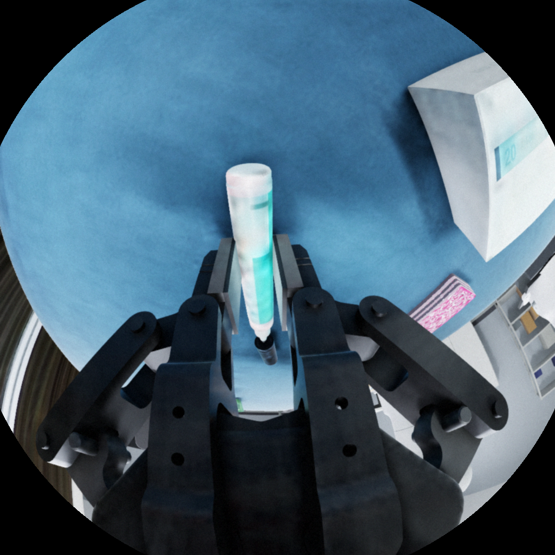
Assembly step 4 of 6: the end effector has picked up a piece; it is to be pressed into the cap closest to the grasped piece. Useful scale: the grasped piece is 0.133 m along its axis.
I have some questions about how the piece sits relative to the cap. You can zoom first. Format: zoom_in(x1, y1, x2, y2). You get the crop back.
zoom_in(220, 280, 320, 380)
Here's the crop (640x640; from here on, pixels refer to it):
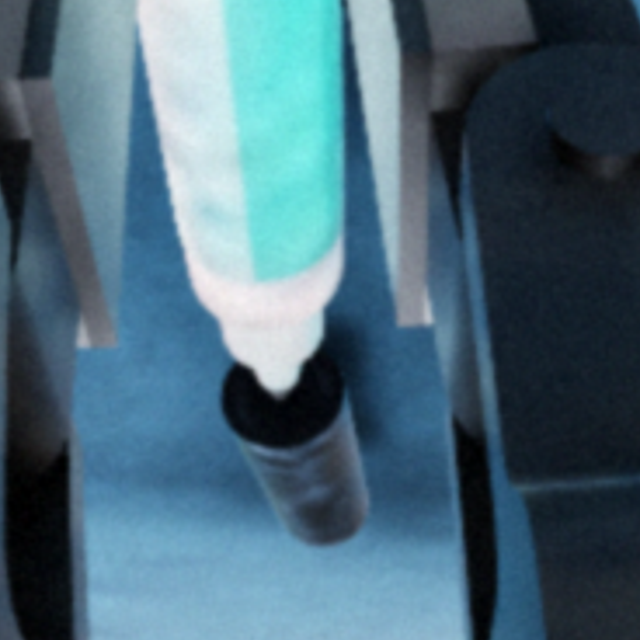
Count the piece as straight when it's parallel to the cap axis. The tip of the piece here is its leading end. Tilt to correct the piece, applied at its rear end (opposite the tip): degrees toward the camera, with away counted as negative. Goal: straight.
-2°
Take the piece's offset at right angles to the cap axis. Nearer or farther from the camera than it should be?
nearer
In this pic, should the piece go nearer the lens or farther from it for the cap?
Farther
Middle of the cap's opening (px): (281, 392)
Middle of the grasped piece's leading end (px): (280, 392)
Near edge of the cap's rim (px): (296, 432)
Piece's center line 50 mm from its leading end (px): (255, 168)
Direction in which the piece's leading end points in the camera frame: [-0.01, 0.68, 0.74]
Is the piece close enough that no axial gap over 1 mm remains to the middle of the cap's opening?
No
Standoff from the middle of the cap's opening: 4.6 mm
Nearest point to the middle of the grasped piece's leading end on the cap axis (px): (276, 376)
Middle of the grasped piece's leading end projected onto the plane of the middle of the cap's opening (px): (286, 407)
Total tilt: 6°
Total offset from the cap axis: 2.3 mm
